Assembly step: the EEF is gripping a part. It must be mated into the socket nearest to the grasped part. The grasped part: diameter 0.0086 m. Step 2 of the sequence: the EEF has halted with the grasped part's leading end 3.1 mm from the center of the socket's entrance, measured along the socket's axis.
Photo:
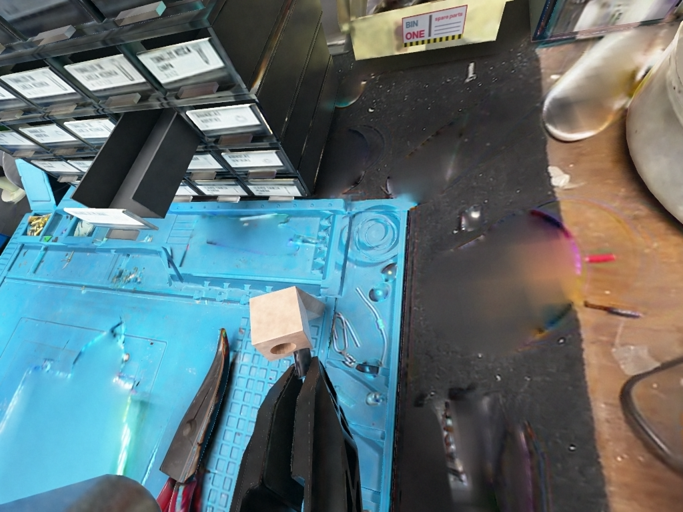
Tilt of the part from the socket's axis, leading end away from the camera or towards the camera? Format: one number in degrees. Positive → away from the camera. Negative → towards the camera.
-11

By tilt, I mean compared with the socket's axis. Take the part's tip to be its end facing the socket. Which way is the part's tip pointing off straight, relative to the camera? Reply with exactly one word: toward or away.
toward

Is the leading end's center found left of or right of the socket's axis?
right

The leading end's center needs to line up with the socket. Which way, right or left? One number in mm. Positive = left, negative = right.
8.6

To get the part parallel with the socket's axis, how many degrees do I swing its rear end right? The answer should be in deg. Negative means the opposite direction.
-2
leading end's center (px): (301, 350)
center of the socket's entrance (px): (283, 348)
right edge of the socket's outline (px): (296, 345)
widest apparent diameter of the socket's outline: 27 px
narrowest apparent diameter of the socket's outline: 10 px
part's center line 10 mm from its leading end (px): (305, 371)
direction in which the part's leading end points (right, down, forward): [-0.26, -0.85, 0.46]
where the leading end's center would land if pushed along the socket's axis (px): (300, 344)
